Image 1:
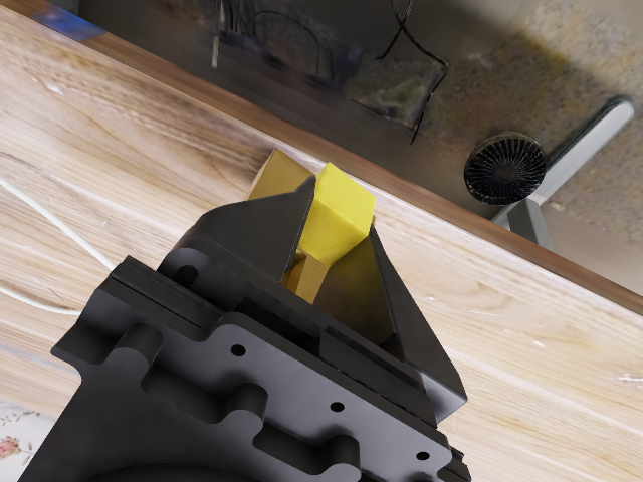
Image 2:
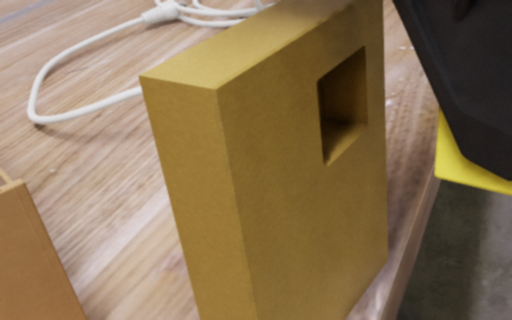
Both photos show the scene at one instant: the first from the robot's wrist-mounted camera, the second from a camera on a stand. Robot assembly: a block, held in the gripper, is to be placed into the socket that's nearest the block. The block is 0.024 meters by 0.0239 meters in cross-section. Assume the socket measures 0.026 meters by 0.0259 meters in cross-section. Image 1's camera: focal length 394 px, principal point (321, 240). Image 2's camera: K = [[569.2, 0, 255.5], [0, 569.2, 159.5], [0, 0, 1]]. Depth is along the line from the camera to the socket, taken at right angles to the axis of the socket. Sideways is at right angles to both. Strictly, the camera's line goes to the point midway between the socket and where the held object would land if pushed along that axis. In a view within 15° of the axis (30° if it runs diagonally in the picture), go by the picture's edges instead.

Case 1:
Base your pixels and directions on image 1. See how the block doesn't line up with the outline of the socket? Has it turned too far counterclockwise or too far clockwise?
clockwise
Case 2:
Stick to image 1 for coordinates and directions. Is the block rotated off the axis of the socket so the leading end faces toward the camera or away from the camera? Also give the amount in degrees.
1° toward
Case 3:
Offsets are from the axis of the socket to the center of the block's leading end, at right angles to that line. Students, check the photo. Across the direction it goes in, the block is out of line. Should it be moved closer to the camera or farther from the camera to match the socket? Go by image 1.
Farther
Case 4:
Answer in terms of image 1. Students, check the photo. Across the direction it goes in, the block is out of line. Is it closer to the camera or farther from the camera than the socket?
Closer
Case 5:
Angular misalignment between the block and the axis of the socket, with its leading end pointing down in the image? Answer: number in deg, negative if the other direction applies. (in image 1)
0
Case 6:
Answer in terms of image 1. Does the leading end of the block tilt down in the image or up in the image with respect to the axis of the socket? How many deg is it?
0°
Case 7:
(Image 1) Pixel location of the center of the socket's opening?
(277, 261)
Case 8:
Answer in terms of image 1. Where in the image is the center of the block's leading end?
(312, 232)
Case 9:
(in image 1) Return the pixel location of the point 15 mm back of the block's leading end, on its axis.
(333, 210)
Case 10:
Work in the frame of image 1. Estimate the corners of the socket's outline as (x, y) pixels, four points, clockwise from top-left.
(262, 227), (307, 255), (294, 296), (243, 267)
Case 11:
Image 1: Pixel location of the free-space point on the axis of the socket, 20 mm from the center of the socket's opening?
(300, 238)
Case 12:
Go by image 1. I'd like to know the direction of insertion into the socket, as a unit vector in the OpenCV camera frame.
[-0.56, 0.52, 0.65]
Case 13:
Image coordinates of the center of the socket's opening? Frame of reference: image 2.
(344, 106)
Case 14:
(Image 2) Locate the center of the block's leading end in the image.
(454, 112)
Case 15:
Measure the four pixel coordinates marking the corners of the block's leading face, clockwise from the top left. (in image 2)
(438, 82), (475, 48), (467, 136), (432, 178)
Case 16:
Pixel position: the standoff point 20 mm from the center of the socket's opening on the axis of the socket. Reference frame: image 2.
(415, 119)
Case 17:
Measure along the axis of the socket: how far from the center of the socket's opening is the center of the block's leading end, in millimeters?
29.8 mm
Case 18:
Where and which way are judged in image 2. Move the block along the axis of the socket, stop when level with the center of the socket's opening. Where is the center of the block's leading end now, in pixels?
(343, 94)
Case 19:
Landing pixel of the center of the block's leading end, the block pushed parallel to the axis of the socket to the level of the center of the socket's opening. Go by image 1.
(276, 267)
